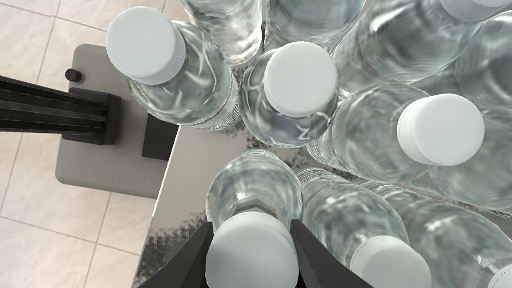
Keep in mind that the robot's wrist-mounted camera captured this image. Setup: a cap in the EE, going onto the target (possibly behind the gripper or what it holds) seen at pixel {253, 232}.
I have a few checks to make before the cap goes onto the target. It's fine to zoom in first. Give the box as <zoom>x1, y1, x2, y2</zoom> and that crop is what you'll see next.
<zoom>180, 138, 330, 288</zoom>
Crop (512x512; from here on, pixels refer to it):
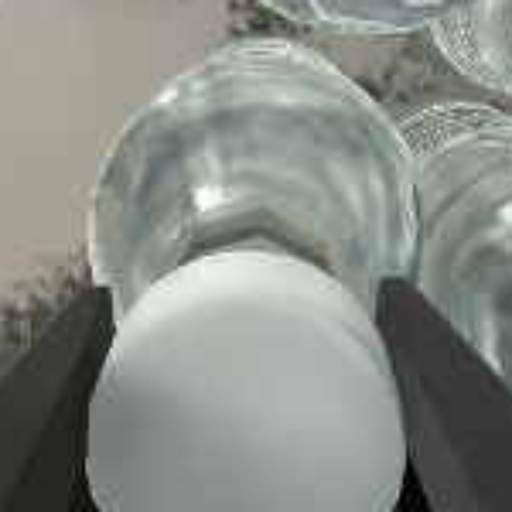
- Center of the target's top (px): (250, 321)
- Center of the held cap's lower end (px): (248, 392)
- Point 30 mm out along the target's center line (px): (243, 416)
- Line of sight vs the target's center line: 15.7°

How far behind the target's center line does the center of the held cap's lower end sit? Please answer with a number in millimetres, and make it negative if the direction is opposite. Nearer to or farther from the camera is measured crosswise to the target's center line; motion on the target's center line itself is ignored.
1.5

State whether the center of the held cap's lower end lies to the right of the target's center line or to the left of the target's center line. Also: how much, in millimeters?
Right, 0.3 mm

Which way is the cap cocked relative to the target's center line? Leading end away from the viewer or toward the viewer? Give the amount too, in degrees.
Toward, 1.6°
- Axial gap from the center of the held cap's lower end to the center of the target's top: 19.3 mm
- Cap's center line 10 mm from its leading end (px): (245, 433)
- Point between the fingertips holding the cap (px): (245, 326)
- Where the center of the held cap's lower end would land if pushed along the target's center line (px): (252, 335)
